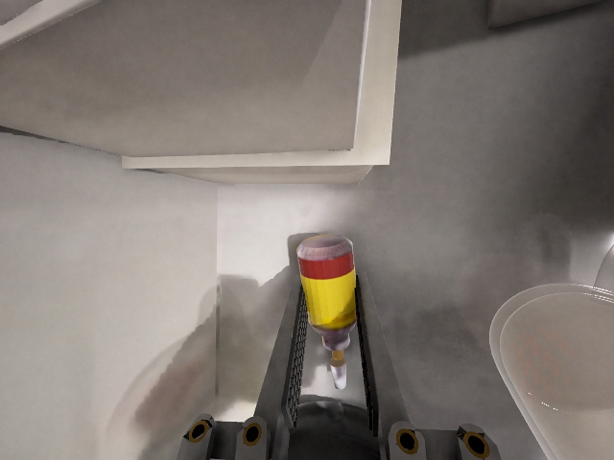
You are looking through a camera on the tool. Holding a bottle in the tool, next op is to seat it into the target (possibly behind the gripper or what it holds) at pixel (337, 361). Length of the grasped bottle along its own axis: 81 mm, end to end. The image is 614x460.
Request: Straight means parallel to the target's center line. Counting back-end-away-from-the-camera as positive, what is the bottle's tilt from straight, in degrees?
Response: -7.1 degrees

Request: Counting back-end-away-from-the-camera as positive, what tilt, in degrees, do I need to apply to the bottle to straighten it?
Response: 7.1 degrees

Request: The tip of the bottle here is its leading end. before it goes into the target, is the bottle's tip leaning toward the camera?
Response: no

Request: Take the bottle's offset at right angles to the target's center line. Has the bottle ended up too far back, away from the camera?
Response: Yes
